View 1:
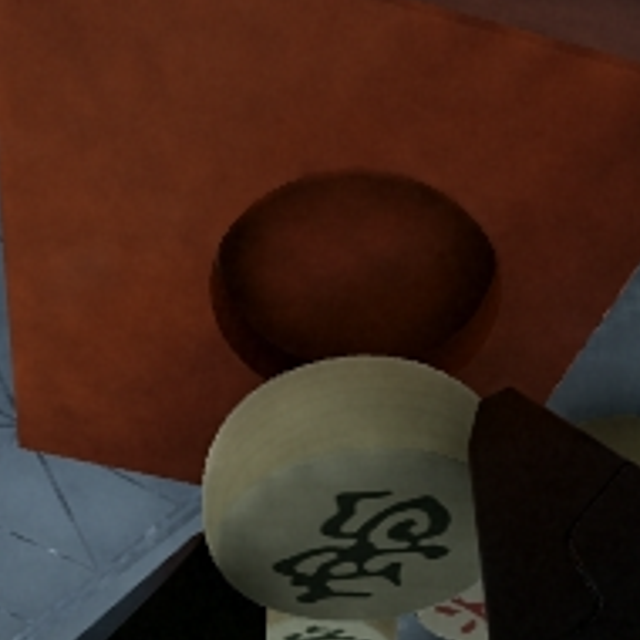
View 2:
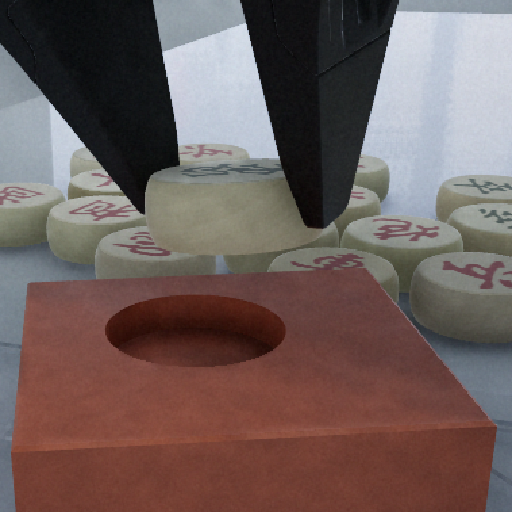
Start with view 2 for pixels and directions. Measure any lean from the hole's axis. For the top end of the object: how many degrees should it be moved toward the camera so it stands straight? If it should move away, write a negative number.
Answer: +7°
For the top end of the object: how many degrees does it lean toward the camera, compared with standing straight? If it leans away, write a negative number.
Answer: -7°
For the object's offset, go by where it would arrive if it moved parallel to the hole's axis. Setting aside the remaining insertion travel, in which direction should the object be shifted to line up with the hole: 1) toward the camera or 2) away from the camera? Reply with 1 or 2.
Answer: 1
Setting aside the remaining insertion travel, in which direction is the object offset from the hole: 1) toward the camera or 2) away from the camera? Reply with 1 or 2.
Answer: 2
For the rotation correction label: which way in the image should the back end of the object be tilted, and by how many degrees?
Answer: Right, 3°
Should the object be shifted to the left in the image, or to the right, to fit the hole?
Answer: It should be shifted to the left.
